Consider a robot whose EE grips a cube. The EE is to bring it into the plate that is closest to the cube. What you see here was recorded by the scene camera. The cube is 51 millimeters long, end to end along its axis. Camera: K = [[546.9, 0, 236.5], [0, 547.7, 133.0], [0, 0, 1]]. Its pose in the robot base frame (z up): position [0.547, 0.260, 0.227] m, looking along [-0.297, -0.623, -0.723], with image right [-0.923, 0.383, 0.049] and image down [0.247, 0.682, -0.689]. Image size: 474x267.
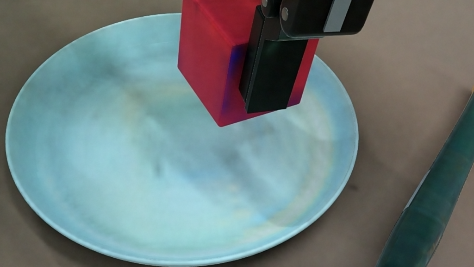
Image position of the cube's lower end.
(237, 86)
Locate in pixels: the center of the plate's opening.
(186, 111)
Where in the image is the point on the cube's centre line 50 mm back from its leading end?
(252, 5)
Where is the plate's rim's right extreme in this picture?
(353, 115)
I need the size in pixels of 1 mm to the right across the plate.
1.9
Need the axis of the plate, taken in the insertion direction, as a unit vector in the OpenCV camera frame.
[-0.05, 0.69, 0.72]
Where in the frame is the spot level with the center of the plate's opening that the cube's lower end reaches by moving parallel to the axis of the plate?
(236, 101)
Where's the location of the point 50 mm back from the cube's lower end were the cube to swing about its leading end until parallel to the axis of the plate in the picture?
(243, 5)
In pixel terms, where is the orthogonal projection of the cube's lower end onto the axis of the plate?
(186, 96)
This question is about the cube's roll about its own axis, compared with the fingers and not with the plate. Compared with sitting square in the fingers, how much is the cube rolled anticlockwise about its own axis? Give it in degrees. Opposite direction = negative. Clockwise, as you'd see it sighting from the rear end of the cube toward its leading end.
13
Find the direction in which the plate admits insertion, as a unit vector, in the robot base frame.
[0.00, 0.00, -1.00]
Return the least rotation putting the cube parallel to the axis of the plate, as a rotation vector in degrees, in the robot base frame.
[2, 5, 0]
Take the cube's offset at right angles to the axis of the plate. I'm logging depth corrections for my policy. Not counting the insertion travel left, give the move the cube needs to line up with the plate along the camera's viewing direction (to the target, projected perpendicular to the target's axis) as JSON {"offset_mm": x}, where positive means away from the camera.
{"offset_mm": -8.7}
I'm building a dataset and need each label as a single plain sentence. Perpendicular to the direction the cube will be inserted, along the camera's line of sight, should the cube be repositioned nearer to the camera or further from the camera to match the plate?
It should be repositioned nearer to the camera.
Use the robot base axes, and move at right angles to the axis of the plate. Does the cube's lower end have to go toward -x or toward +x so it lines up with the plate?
+x
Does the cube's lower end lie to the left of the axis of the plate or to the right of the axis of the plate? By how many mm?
right, 26.9 mm
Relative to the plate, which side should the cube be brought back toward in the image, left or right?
Left
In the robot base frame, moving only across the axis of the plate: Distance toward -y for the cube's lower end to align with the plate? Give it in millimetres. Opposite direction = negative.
1.8
